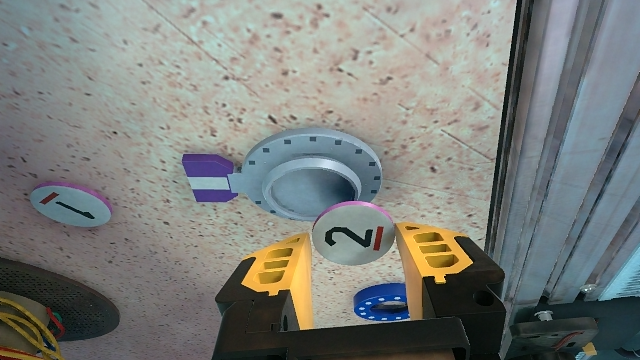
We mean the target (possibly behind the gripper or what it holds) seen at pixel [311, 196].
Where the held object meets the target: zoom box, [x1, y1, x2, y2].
[220, 50, 530, 360]
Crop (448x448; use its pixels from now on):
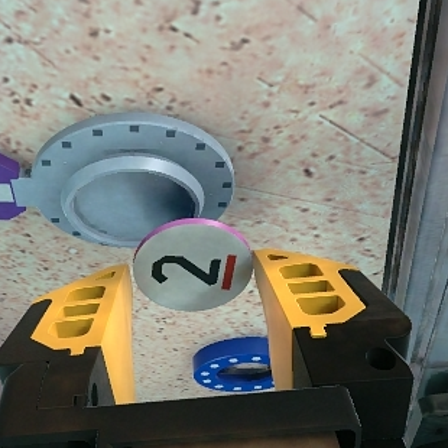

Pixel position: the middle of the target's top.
(132, 211)

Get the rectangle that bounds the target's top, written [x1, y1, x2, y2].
[63, 168, 201, 248]

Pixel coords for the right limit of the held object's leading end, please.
(251, 262)

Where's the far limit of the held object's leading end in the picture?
(192, 304)

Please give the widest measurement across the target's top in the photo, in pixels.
138 px

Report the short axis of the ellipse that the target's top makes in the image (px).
80 px

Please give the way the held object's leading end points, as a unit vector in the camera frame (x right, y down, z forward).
[0.01, -0.58, 0.81]

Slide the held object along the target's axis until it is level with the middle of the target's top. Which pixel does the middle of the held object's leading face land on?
(189, 223)

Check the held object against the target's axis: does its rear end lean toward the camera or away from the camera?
Toward

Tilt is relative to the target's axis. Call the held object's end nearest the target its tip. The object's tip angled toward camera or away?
away

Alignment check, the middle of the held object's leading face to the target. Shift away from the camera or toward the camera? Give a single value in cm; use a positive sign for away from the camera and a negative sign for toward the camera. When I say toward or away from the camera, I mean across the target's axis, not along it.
-0.83

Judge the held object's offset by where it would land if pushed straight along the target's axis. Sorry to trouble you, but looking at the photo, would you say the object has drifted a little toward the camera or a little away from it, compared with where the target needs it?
away
